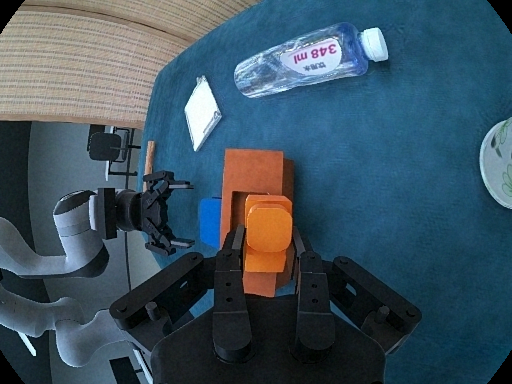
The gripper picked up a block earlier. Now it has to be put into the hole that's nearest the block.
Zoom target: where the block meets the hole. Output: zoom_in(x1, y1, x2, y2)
zoom_in(180, 160, 310, 290)
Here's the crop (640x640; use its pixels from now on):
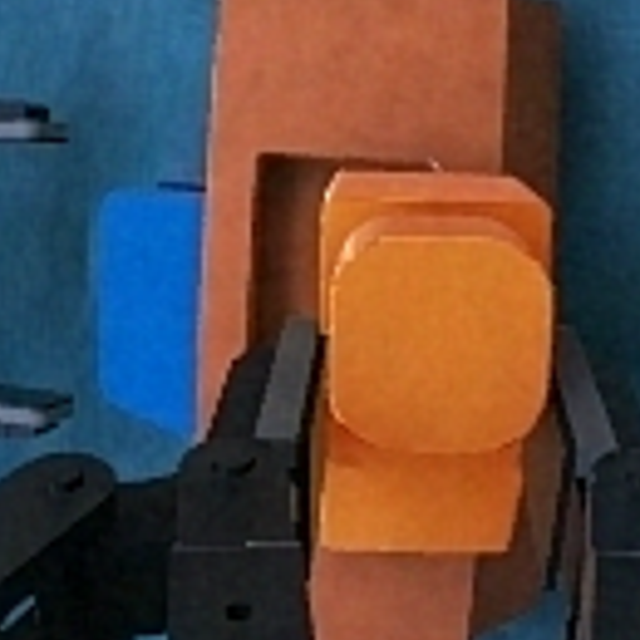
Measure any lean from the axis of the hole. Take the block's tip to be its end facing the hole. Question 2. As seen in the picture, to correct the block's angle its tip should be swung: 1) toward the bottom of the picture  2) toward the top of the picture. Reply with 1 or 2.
1
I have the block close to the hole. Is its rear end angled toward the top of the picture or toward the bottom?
Bottom
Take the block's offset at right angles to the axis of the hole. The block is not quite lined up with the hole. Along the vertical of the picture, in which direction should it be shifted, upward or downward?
Upward
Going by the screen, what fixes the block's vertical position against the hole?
Bring it higher
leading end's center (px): (419, 348)
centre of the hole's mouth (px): (337, 332)
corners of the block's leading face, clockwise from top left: (335, 169), (518, 176), (497, 510), (326, 506)
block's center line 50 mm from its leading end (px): (432, 448)
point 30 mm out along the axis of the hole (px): (327, 355)
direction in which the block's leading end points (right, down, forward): [0.01, -0.08, 1.00]
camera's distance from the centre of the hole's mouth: 19.2 cm
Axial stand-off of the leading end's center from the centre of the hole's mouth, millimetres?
Hard to tell from nearly end-on: about 0 to 13 mm. A look from the side would settle it.
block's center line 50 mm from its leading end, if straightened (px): (428, 400)
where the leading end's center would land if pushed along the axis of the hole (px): (419, 343)
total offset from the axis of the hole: 15.4 mm
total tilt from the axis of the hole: 8 deg
